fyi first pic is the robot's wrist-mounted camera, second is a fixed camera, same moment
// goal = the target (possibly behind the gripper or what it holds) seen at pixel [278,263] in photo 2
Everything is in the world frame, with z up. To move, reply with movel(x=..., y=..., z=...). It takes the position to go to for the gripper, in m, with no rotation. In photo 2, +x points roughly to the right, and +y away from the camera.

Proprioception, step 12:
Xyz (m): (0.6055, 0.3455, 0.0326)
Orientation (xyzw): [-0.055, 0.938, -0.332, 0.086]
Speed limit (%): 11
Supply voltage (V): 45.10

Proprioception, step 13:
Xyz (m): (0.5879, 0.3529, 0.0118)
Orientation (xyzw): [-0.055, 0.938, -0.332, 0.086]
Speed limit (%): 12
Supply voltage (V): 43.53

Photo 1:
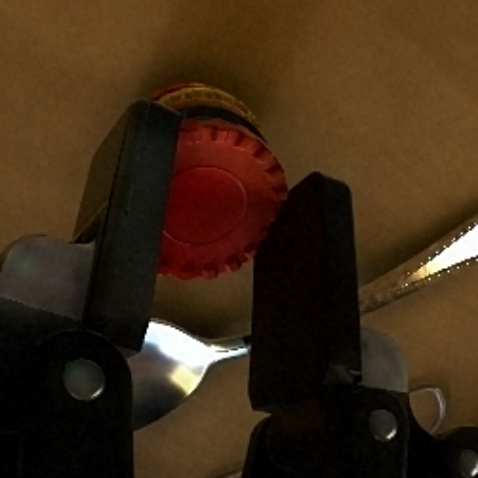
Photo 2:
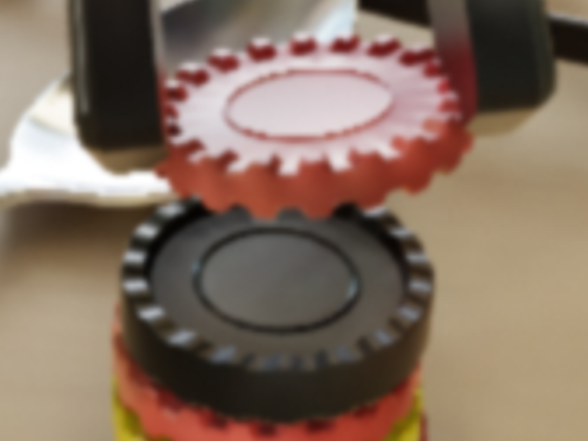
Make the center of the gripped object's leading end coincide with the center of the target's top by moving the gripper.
movel(x=0.5852, y=0.3528, z=-0.0025)
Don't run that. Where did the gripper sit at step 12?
(0.6055, 0.3455, 0.0326)
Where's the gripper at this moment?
(0.5879, 0.3529, 0.0118)
